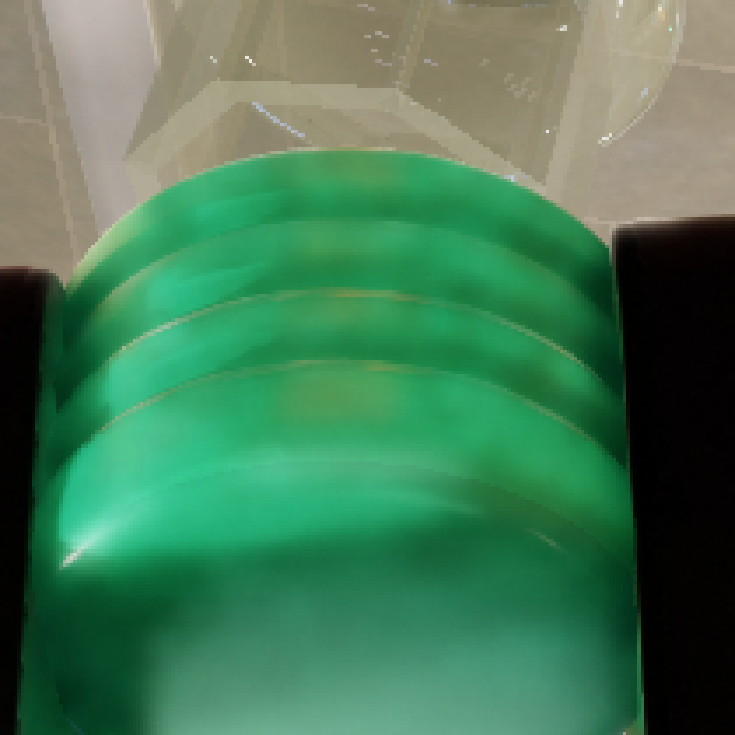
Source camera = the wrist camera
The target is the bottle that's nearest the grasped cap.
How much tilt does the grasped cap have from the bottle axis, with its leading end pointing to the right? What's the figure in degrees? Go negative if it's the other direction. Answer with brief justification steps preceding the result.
Leading end at (358, 351)
10 mm back along its center line: (350, 534)
If it were straight, that would be at (303, 543)
The difference has a component of 42.4 px to the right
At about 24.49 px/mm, that's 42.4 / 24.49 = 1.7 mm
Its tail end leans asin(1.7 / 10) = 10° that way, so its leading end points to the left
Answer: -10

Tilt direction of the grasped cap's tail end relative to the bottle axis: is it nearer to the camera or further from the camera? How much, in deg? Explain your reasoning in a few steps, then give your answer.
If it were straight, the grasped cap would be seen about 55° from end-on
It's seen about 48° from end-on
Its tail end leans 55 - 48 = 7° nearer to the camera, so its leading end points further from the camera
Answer: Nearer, 7°
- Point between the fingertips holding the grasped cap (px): (349, 362)
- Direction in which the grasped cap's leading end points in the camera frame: [-0.02, -0.76, 0.65]
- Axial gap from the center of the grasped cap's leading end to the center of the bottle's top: 6.4 mm
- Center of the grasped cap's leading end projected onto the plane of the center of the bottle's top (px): (390, 240)
